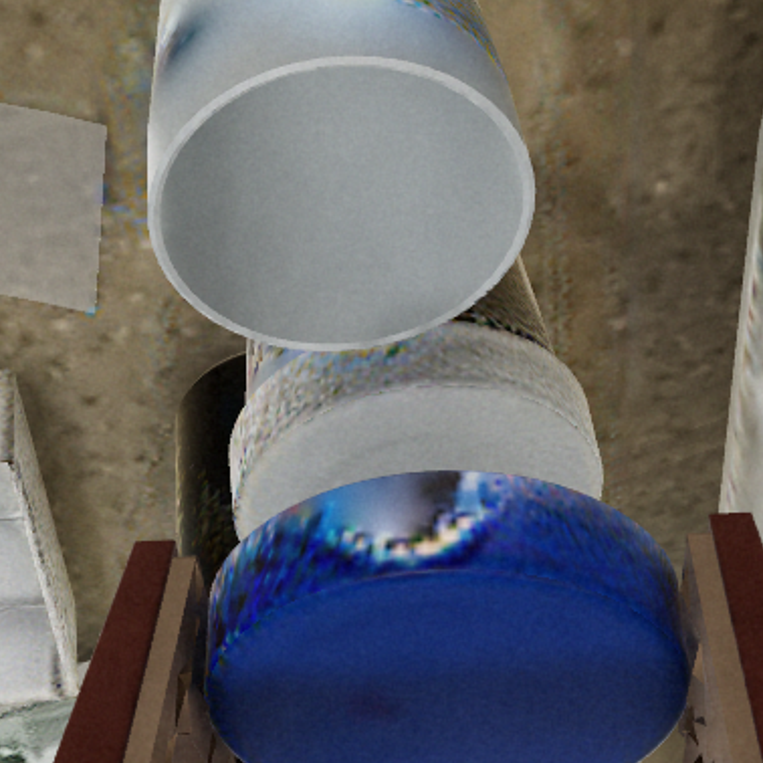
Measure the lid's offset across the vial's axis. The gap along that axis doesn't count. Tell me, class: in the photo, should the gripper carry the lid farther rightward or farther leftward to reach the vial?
It should carry it farther leftward.
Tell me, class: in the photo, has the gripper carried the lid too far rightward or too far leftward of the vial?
It has carried it too far rightward.
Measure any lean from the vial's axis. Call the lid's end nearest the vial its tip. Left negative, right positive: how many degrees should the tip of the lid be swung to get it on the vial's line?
-6°
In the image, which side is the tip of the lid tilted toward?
Right
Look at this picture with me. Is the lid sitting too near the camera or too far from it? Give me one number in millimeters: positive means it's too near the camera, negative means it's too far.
-16 mm
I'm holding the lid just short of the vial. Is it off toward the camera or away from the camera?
It's off away from the camera.
